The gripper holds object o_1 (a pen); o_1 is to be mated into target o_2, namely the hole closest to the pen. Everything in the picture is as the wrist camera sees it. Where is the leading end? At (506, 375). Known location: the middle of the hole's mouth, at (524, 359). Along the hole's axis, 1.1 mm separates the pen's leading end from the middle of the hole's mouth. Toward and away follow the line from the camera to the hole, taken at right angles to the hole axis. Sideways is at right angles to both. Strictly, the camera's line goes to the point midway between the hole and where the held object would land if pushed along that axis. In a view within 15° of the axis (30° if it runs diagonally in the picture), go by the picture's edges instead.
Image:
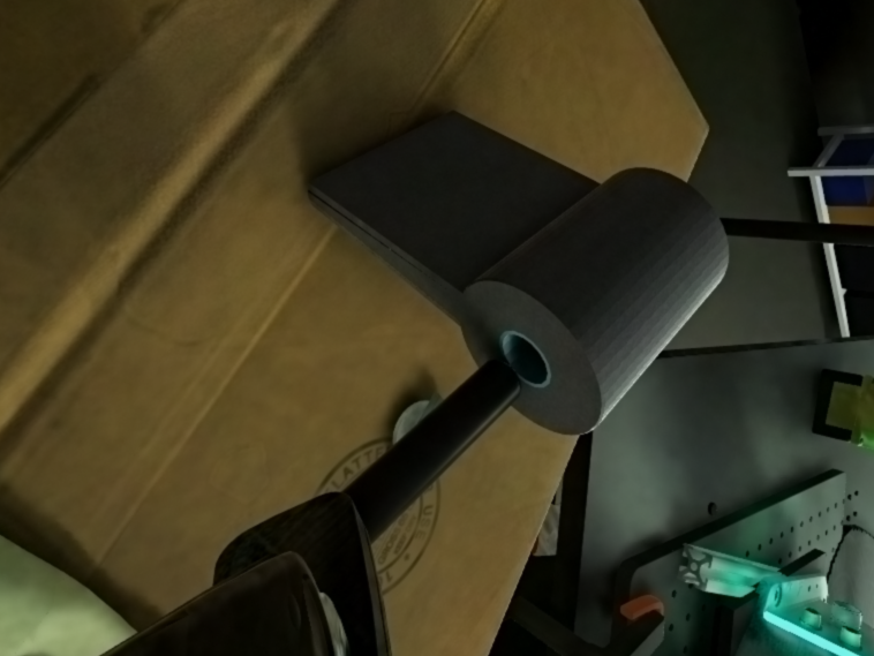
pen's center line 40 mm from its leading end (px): (368, 507)
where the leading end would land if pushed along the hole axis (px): (510, 372)

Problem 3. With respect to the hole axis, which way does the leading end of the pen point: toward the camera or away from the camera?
away

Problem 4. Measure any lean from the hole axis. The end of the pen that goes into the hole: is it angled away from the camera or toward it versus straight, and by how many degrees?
Away from the camera, 3°

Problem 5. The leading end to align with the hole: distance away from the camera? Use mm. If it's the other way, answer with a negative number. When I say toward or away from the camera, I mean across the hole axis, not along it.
-8.6
